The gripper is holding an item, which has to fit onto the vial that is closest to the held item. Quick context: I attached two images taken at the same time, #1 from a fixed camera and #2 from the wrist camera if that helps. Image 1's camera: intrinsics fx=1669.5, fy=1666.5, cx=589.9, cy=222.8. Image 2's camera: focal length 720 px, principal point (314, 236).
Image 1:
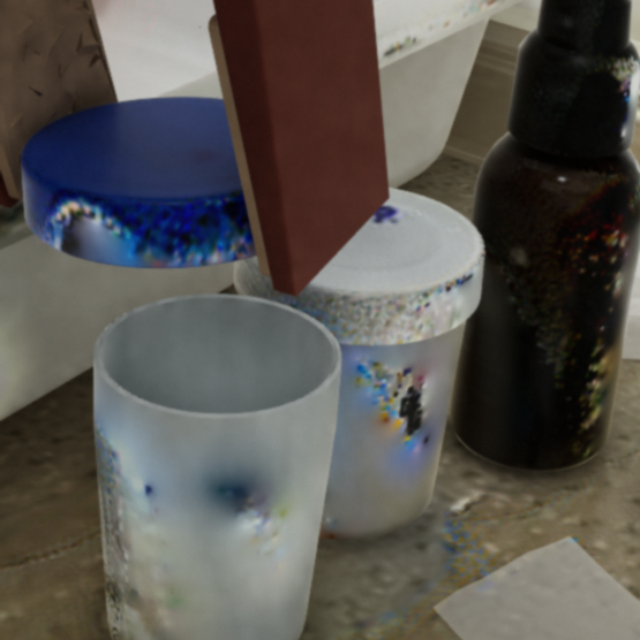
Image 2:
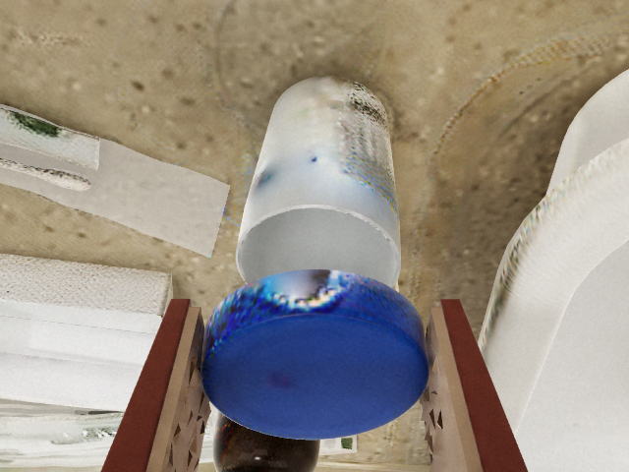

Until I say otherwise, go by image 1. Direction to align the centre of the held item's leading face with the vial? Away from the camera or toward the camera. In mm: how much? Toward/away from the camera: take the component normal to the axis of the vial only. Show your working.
Image 1: leading end at (177, 207), vial at (219, 350)
Image 2: leading end at (314, 340), vial at (317, 265)
Let g be the gap along the axis, d the offset away from image 1's camera, and s the offset to the right in image 1
s ≈ -6.7 mm
In image 1 it looks 19.6 mm out along the axis: 0.86 g + 0.51 d + 0.01 s = 19.6
In image 2 it looks 0.5 mm across the axis (right is positive): 0.64 d - 0.77 s = 0.5
Solving: g = 27.2 mm, d = -7.3 mm
=> away, 7.3 mm
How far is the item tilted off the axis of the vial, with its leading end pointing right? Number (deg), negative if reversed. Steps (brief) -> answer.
Leading end at (177, 207)
10 mm back along its center line: (174, 139)
If it were straight, that would be at (179, 141)
The difference has a component of 5.3 px left
At about 7.59 px/mm, that's 5.3 / 7.59 = 0.7 mm
Its back end leans asin(0.7 / 10) = 4° that way, so its leading end points right
=> 4
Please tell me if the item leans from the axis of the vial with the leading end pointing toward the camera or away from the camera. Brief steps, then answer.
If it were straight, the item would be seen about 64° from end-on
It's seen about 67° from end-on
Its back end leans 67 - 64 = 3° away from the camera, so its leading end points toward the camera
=> toward
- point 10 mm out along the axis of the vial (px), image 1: (222, 291)
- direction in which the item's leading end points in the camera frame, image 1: [-0.06, 0.91, 0.40]
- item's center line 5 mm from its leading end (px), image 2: (314, 363)
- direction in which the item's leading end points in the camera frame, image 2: [-0.02, -0.71, 0.70]
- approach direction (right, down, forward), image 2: [0.06, -0.72, 0.69]
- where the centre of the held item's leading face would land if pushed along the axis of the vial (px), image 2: (322, 235)
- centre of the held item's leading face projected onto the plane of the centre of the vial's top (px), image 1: (172, 374)
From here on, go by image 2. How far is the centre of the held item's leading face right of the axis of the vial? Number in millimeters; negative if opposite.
0.5
